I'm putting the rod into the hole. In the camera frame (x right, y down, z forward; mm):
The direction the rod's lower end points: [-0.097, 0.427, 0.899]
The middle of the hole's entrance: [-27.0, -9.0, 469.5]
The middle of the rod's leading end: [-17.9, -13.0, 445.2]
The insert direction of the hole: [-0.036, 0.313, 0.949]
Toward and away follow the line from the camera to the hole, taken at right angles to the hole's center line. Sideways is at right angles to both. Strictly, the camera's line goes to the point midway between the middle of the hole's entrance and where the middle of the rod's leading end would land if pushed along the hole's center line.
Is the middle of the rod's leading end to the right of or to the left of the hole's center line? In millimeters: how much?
right, 8 mm
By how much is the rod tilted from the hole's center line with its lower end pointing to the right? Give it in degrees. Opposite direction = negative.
-4
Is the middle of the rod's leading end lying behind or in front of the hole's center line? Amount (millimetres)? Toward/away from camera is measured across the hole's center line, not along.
in front, 4 mm
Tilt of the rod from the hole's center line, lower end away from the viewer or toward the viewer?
toward
